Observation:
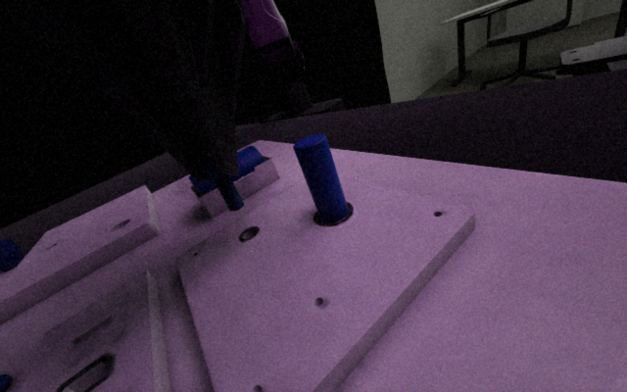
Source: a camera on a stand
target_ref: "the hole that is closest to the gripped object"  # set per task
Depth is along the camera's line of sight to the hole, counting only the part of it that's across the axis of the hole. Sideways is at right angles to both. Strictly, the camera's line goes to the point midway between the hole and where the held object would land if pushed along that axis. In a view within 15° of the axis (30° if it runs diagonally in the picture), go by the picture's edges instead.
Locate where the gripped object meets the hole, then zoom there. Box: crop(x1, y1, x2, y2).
crop(200, 160, 310, 270)
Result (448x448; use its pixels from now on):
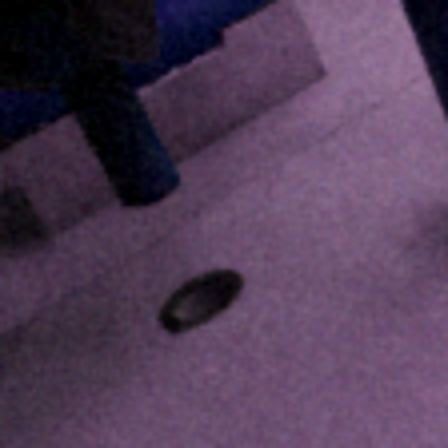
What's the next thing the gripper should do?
Move the gripped object 1.5 mm left and 3.1 mm away from the camera. Then push it straight in.
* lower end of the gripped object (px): [152, 192]
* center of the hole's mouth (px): [200, 298]
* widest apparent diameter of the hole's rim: 65 px
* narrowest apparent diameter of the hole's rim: 30 px
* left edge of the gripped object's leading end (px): [123, 206]
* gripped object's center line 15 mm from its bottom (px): [98, 91]
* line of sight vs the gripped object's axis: 66.9°
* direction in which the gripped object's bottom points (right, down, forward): [0.29, 0.84, 0.46]
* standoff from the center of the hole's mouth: 18.9 mm
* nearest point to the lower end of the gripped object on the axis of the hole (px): [137, 189]
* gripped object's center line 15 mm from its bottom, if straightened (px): [95, 92]
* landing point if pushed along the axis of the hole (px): [216, 302]
